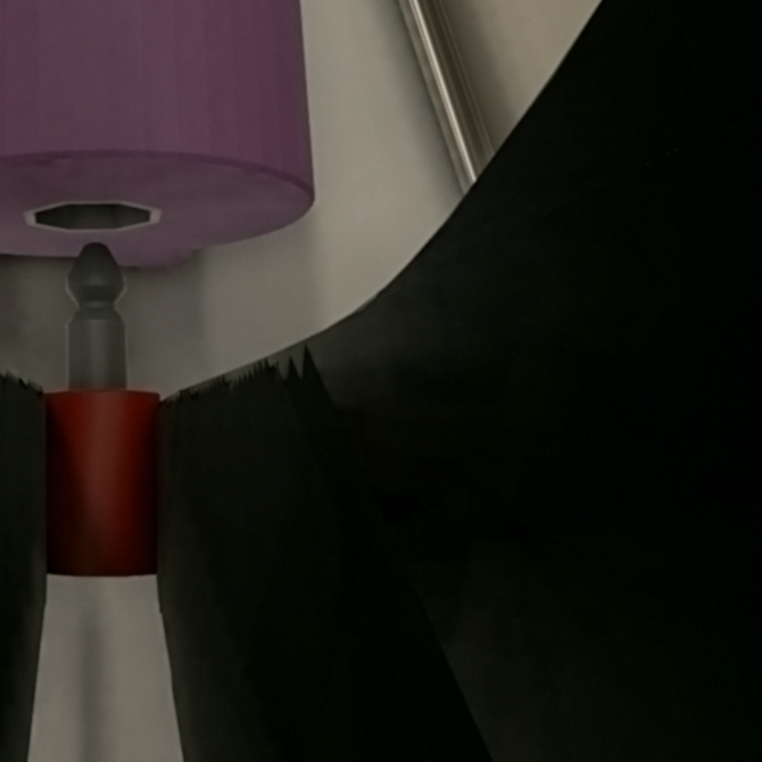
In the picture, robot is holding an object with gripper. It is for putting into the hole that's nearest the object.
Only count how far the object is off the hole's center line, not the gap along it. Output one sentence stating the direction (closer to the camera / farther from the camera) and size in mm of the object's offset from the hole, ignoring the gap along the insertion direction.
The object is 4 mm closer to the camera.
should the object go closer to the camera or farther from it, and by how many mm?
farther from the camera, 4 mm
